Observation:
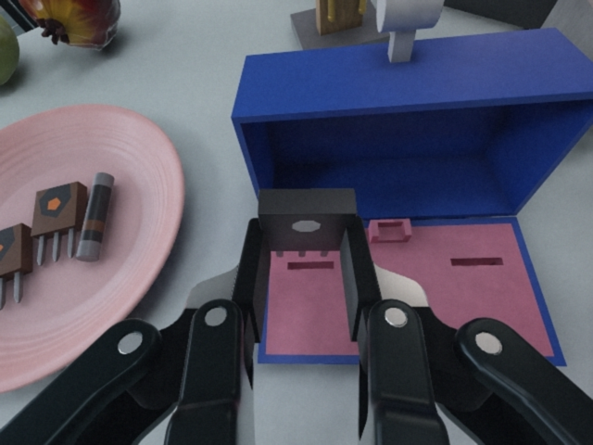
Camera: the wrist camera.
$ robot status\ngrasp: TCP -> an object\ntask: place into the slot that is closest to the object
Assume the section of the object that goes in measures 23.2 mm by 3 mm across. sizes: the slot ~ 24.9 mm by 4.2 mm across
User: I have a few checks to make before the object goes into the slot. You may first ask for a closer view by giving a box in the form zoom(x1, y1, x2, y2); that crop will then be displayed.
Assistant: zoom(230, 170, 360, 300)
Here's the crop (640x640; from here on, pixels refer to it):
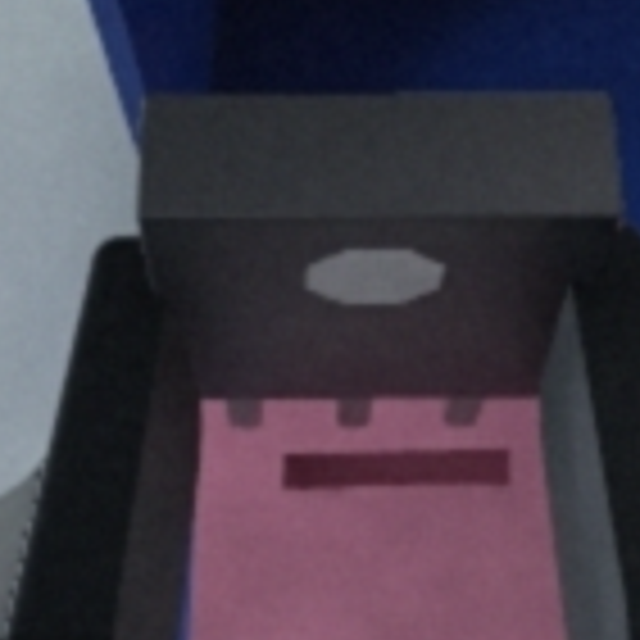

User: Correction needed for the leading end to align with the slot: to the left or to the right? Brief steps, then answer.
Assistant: Leading end at (351, 423), slot at (395, 468)
Gap along the axis ≈ 20.5 mm
Pushed straight in, it lands at (367, 484)
Its miss has a component of 30.9 px to the left
Scale that way ≈ 9.21 px/mm
Offset = 30.9 / 9.21 = 3.4 mm
So: right

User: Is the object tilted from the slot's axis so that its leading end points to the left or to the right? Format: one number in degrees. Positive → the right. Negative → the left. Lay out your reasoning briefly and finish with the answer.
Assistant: Leading end at (351, 423)
50 mm back along its center line: (376, 183)
If it were straight, that would be at (284, 175)
The difference has a component of 87.0 px to the right
At about 15.39 px/mm, that's 87.0 / 15.39 = 5.7 mm
Its top leans asin(5.7 / 50) = 7° that way, so its leading end points to the left
So: -7

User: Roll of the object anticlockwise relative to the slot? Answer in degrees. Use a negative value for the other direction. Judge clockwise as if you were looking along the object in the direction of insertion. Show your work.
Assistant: Across its leading end, its midline runs from (238, 424) to (464, 422)
Matched to the slot, that would run from (238, 421) to (464, 425)
So it's rolled about 1° anticlockwise
So: +1

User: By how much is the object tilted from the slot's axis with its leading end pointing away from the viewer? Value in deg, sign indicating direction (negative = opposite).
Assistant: +2

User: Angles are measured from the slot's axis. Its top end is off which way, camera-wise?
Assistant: Toward the camera.
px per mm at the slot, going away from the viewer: 8.9
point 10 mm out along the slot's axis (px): (390, 440)
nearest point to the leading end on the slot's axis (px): (383, 405)
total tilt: 7 degrees
